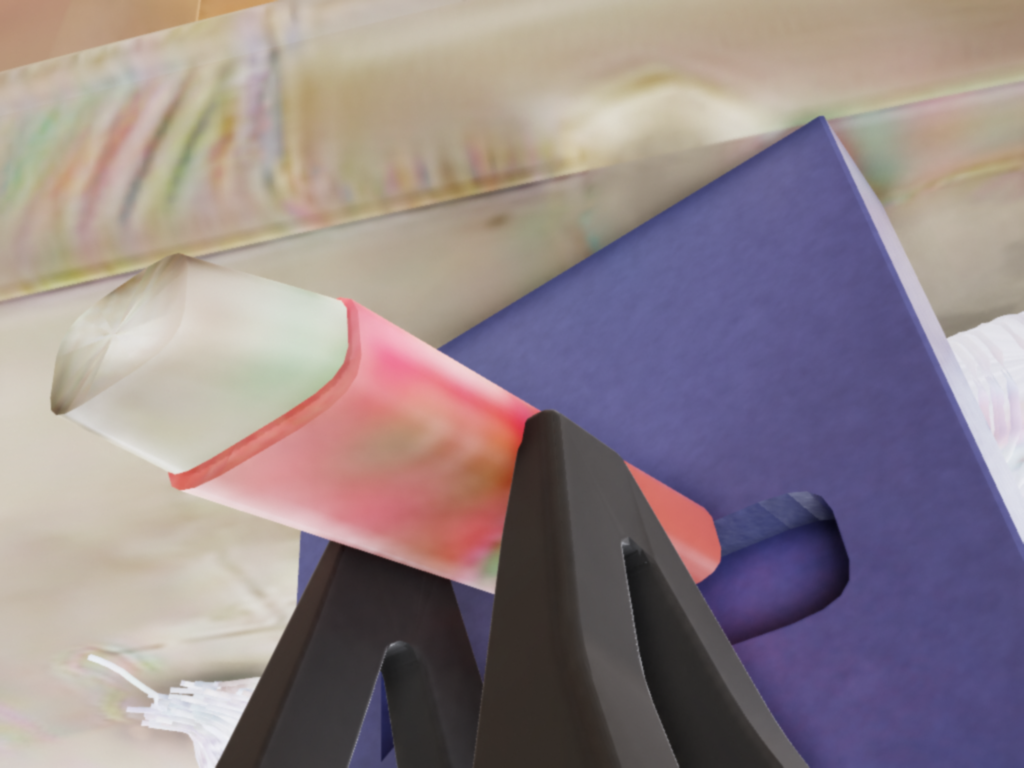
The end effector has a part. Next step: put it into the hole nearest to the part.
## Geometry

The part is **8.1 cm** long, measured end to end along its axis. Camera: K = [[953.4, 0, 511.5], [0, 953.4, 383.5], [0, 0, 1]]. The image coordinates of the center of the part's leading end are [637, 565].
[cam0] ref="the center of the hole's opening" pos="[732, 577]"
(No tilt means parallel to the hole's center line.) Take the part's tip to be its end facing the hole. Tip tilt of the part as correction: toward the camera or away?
As correction, the tip should be tilted 5° toward the camera.

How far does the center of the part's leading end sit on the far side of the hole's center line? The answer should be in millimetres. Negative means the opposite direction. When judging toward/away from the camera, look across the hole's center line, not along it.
+11.8

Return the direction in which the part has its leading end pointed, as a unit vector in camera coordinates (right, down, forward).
[0.59, 0.36, 0.72]

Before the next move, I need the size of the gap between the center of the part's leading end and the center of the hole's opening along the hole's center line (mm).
3.2 mm

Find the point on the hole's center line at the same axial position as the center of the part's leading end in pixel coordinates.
[720, 569]

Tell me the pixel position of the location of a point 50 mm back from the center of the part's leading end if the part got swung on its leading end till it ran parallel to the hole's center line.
[381, 414]

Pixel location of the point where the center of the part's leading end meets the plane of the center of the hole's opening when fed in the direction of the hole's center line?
[649, 572]
